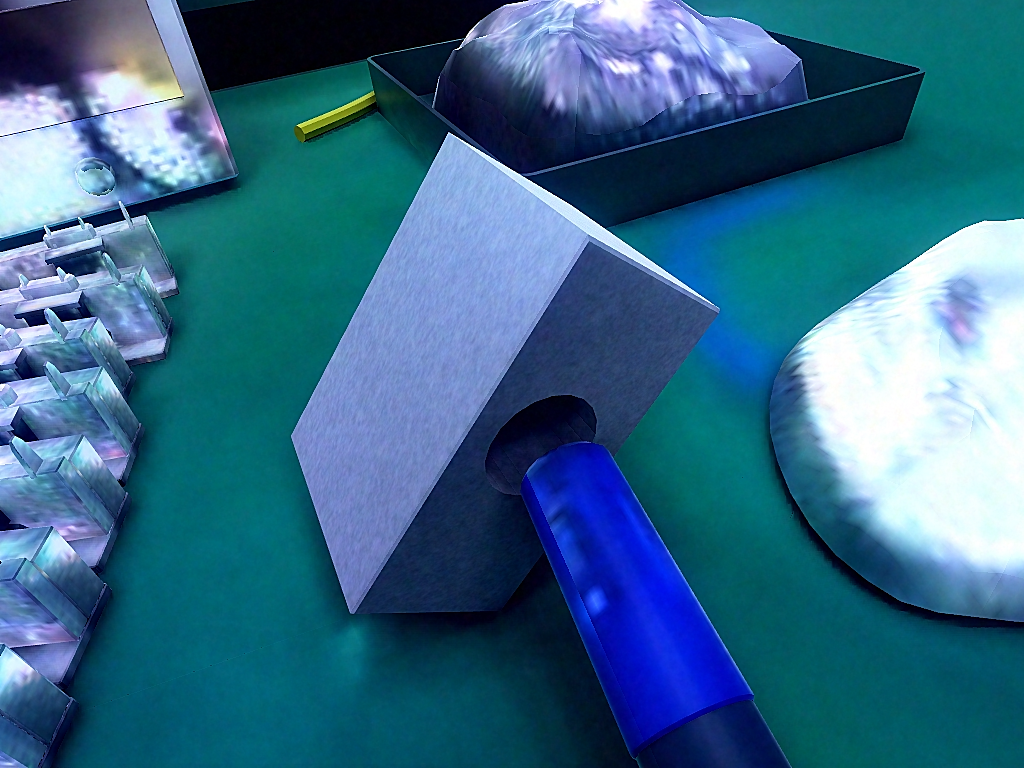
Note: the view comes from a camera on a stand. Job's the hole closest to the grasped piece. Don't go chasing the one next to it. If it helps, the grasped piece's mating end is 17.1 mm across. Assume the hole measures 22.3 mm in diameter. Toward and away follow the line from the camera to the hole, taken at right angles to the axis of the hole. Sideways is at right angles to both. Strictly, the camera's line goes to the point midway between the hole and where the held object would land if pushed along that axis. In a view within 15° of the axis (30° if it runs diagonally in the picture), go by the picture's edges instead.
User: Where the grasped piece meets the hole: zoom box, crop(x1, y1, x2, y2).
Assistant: crop(340, 218, 890, 768)
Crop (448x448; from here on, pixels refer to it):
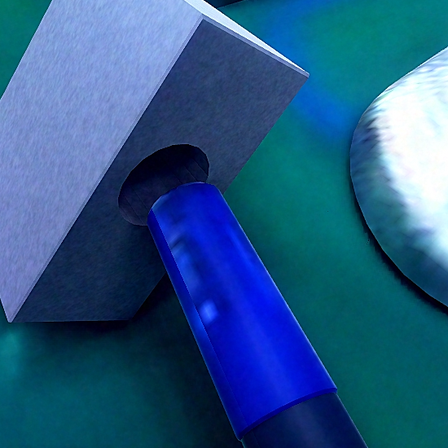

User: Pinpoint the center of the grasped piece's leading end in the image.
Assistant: (181, 205)

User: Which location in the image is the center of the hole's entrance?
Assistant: (165, 186)

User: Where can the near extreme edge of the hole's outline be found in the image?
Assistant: (143, 159)

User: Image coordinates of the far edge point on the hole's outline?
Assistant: (183, 210)

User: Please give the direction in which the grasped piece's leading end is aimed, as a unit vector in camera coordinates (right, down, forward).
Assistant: [-0.34, -0.69, 0.63]

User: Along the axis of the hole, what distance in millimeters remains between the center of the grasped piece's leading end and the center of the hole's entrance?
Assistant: 7 mm

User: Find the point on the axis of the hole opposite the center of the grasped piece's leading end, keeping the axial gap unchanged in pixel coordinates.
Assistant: (180, 206)

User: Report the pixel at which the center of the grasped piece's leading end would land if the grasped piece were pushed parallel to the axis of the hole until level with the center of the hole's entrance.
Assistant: (166, 185)

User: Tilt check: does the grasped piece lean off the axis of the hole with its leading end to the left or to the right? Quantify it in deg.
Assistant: Right, 10 deg

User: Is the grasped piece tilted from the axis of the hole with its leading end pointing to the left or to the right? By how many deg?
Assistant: Right, 10 deg

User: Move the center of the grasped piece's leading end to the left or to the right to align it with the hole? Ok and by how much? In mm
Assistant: 0 mm

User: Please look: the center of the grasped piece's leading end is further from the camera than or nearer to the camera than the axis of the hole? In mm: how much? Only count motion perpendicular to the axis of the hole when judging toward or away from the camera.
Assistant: 0 mm

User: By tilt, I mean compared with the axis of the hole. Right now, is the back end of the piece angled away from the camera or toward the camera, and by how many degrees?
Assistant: Away from the camera, 4 degrees

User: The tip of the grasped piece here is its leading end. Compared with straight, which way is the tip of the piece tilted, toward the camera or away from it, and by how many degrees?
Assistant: Toward the camera, 4°
